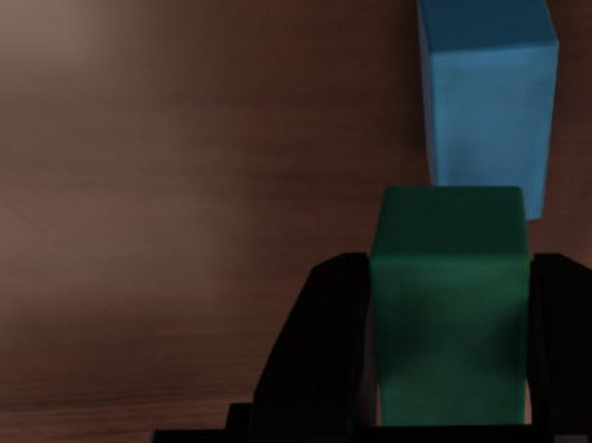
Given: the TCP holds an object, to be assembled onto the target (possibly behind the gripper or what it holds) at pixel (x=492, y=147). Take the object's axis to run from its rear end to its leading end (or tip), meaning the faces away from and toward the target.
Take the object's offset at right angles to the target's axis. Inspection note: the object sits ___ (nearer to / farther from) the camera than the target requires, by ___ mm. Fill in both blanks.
Farther from, 11.1 mm
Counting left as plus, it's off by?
15.7 mm
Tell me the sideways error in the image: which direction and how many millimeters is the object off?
Left, 15.7 mm
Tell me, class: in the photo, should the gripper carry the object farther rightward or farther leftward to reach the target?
It should carry it farther rightward.
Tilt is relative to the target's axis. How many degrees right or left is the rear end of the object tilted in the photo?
6° left.
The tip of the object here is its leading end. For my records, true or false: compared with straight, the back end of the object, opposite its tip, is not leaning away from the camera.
True
